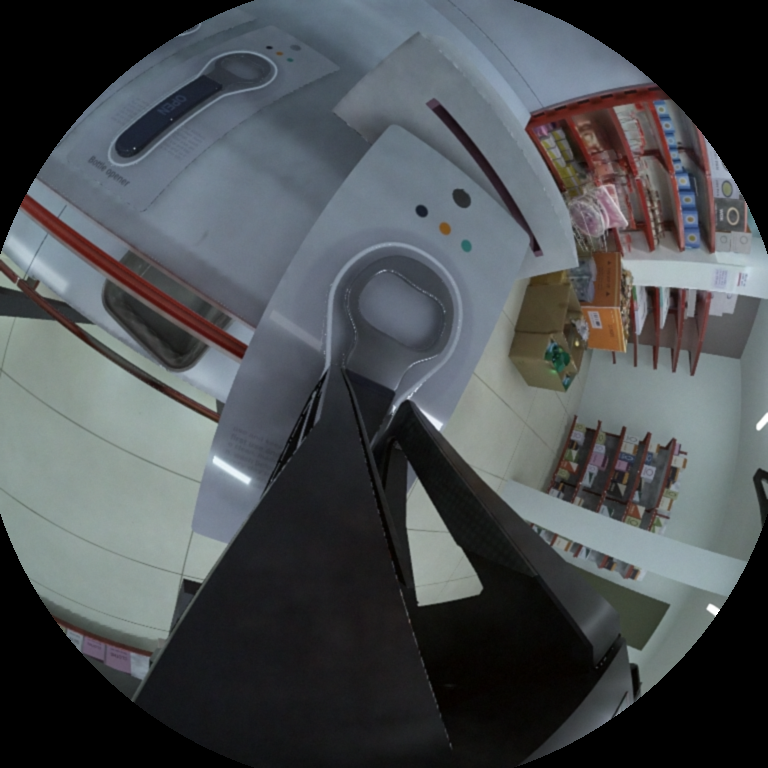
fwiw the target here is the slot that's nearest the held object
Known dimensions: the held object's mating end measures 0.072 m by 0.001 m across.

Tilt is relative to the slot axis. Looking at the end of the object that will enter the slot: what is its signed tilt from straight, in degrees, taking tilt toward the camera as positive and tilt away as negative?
20°
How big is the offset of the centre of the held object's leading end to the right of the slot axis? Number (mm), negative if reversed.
-9.7
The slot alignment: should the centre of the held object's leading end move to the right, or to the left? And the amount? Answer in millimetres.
9.7 mm right
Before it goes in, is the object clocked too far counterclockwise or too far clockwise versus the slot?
counterclockwise
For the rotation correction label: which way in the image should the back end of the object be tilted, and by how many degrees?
Right, 9°
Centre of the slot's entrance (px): [497, 182]
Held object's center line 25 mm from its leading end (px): [446, 224]
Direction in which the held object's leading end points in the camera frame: [0.45, -0.89, -0.05]
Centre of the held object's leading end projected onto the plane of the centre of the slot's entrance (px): [473, 175]
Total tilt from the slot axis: 22°
